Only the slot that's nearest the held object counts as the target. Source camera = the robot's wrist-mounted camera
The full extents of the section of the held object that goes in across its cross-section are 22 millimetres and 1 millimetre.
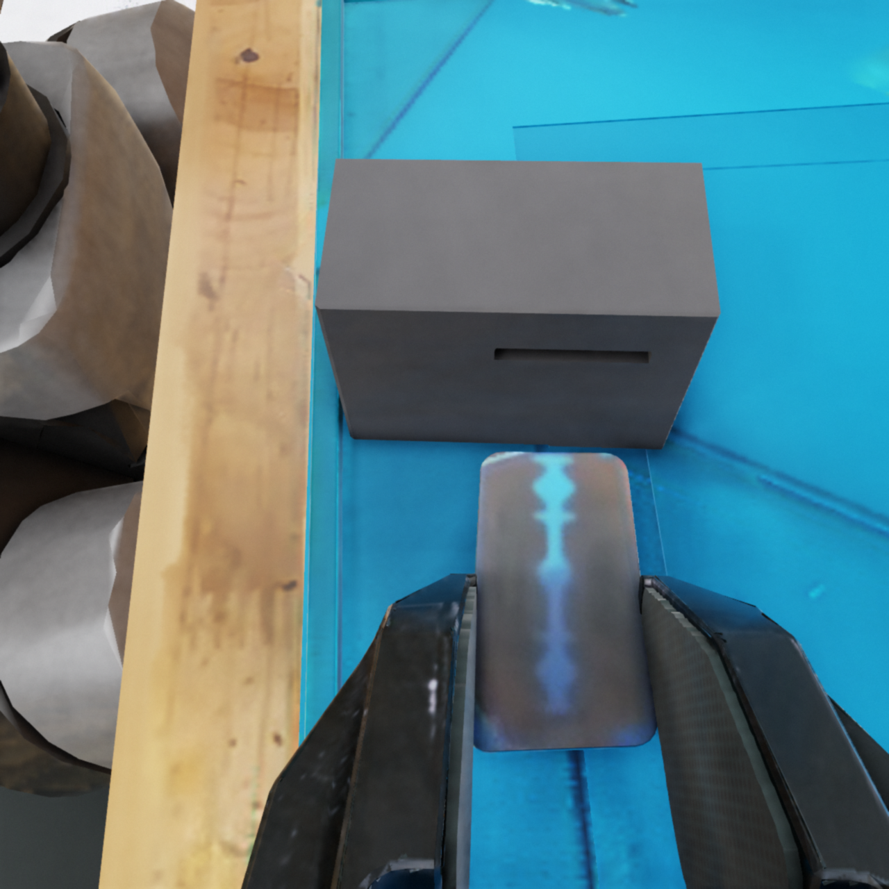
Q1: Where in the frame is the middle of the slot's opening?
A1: [572, 355]
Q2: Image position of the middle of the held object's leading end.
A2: [553, 452]
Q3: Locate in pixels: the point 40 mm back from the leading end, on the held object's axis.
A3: [558, 745]
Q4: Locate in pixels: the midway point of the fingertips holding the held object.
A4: [557, 590]
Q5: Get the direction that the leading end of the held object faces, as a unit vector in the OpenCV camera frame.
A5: [0.05, -0.86, 0.51]
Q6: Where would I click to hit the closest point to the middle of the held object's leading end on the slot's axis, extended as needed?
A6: [575, 464]
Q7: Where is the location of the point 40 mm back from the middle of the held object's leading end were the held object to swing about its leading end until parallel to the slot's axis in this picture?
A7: [557, 748]
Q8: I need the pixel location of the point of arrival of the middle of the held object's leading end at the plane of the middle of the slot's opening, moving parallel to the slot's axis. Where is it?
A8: [552, 342]
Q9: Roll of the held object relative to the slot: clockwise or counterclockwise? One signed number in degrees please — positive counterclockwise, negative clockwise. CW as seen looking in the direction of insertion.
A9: 1
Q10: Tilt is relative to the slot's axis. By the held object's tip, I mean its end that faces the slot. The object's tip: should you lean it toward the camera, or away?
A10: toward
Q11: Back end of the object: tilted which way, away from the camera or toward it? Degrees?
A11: Toward the camera, 3°
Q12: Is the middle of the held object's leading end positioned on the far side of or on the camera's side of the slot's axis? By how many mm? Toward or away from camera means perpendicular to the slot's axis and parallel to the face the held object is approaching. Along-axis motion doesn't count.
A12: camera's side, 3.8 mm
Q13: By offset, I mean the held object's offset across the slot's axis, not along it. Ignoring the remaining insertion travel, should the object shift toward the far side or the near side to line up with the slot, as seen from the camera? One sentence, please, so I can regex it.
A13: It should shift toward the far side.
